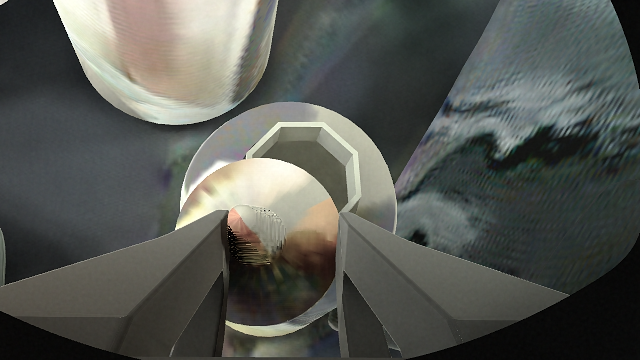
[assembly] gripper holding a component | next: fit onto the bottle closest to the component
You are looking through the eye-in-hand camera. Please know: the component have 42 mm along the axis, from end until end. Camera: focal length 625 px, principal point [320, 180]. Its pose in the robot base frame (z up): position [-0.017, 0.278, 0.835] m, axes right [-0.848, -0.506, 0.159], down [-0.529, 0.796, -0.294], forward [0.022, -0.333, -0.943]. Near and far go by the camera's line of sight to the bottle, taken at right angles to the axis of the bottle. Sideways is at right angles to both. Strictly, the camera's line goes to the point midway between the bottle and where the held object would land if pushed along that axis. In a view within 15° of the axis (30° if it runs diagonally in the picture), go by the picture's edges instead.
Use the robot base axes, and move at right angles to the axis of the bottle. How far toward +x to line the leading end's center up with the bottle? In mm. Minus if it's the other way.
1.5
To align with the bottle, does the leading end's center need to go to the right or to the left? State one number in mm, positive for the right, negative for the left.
2.2
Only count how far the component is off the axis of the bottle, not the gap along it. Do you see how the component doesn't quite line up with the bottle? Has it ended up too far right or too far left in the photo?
It's ended up too far left.
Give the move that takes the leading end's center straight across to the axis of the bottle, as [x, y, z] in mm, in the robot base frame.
[1.5, -22.6, 0.0]
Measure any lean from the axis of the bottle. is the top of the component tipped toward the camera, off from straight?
yes
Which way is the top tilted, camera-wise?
Toward the camera.
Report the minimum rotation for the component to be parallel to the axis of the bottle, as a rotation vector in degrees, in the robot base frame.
[8, -6, 0]
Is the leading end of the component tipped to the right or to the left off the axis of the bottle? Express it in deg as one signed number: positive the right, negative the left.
8
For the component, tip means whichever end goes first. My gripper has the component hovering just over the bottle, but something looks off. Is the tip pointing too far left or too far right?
Too far right.
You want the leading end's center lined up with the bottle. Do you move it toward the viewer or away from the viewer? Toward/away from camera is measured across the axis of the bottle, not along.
Away
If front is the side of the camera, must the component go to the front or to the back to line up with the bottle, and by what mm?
To the back, 22.6 mm.
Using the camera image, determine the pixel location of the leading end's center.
[264, 246]
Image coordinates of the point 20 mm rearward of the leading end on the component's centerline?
[254, 234]
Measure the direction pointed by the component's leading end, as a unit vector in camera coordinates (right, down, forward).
[0.01, 0.23, 0.97]
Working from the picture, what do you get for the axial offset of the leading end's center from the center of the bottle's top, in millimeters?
4.8
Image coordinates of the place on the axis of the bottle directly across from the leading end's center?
[306, 168]
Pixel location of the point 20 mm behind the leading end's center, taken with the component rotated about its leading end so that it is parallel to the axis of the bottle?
[271, 228]
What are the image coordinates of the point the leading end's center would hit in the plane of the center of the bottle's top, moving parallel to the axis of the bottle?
[262, 250]
